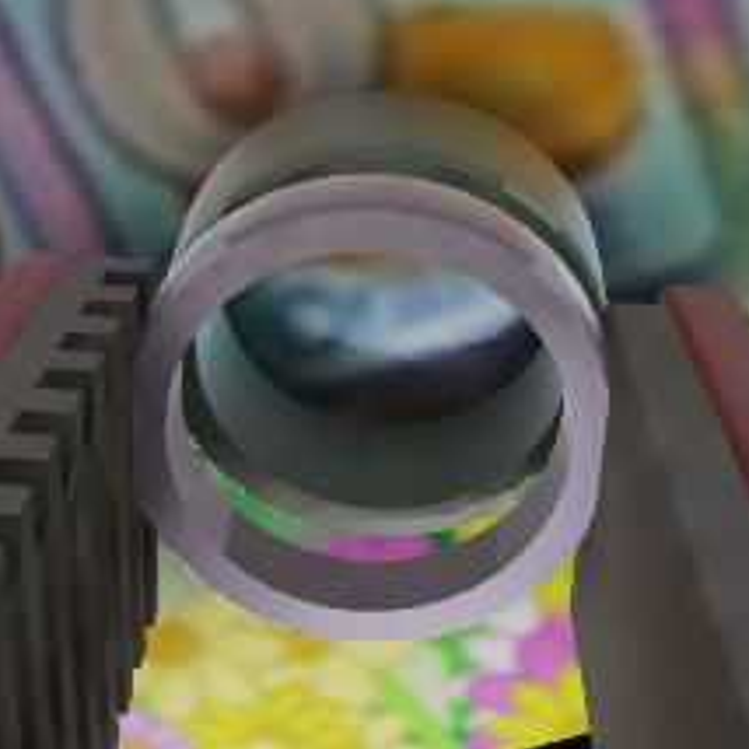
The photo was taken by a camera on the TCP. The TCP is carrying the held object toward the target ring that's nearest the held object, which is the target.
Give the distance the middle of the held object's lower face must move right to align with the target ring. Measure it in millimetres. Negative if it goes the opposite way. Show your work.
Leading end at (371, 398), target ring at (381, 361)
Gap along the axis ≈ 4.1 mm
Pushed straight on, it lands at (375, 355)
Its miss has a component of 6.8 px left
Scale that way ≈ 18.9 px/mm
Offset = 6.8 / 18.9 = 0.4 mm
Answer: 0.4
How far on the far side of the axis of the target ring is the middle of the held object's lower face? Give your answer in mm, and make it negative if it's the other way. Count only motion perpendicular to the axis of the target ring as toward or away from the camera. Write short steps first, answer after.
Leading end at (371, 398), target ring at (381, 361)
Gap along the axis ≈ 4.1 mm
Pushed straight on, it lands at (375, 355)
Its miss has a component of 5.0 px closer to the camera
Scale that way ≈ 16.02 px/mm
Offset = 5.0 / 16.02 = 0.3 mm
Answer: -0.3
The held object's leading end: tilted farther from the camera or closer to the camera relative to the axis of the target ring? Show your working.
If it were straight, the held object would be seen about 34° from end-on
It's seen about 26° from end-on
Its tail end leans 34 - 26 = 8° closer to the camera, so its leading end points farther from the camera
Answer: Farther
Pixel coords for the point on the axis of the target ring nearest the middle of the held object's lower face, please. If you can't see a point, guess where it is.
(378, 404)
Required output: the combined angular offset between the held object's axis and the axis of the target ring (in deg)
7
